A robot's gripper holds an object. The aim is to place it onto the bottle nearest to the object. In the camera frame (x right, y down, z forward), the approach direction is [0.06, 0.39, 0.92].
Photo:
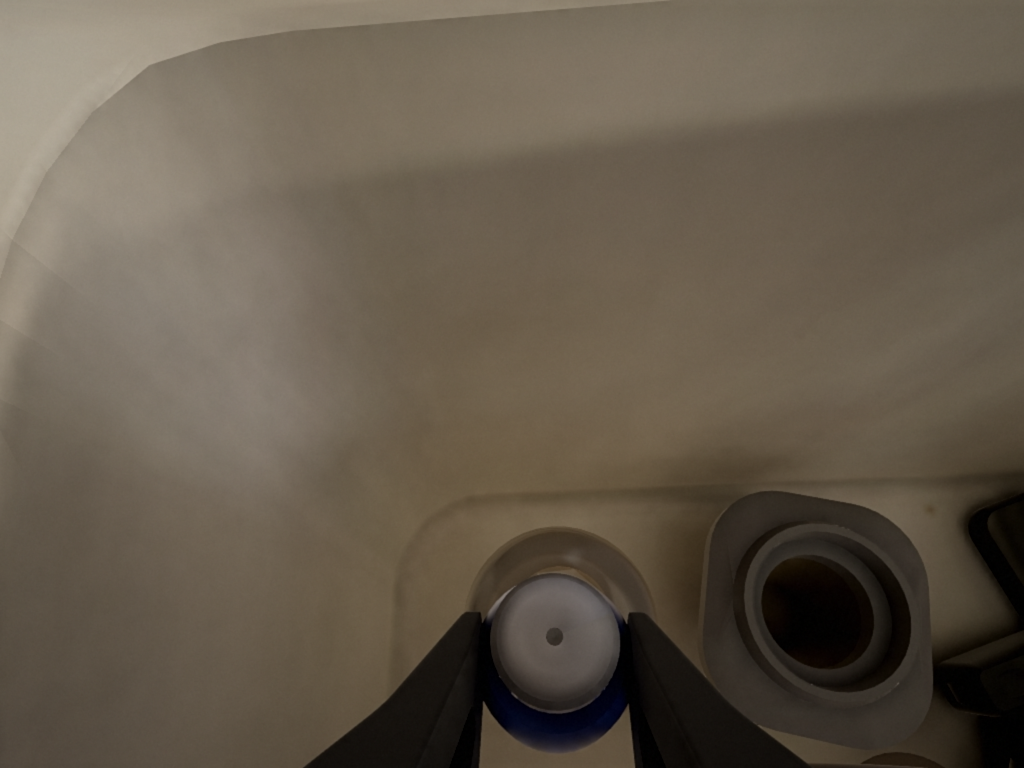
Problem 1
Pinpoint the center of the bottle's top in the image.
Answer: (561, 617)
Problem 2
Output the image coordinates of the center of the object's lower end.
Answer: (554, 669)
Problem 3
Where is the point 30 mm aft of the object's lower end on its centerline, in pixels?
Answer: (554, 636)
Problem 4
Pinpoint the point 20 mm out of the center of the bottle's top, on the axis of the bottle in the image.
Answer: (562, 612)
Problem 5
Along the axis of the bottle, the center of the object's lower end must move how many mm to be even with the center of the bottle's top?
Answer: Unclear from nearly end-on: roughly 16 to 32 mm. A look from the side would settle it.
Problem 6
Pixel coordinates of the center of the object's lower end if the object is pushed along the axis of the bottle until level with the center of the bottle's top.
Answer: (554, 665)
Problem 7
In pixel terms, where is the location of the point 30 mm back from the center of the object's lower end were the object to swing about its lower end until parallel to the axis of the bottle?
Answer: (555, 675)
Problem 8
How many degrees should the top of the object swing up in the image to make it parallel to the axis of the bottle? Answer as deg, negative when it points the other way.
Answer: -10
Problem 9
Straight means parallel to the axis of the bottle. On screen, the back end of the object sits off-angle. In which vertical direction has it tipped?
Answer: Up
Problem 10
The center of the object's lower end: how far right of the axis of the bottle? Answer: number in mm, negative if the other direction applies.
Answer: -2
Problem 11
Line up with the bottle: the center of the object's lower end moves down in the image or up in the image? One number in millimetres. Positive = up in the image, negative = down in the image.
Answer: 10
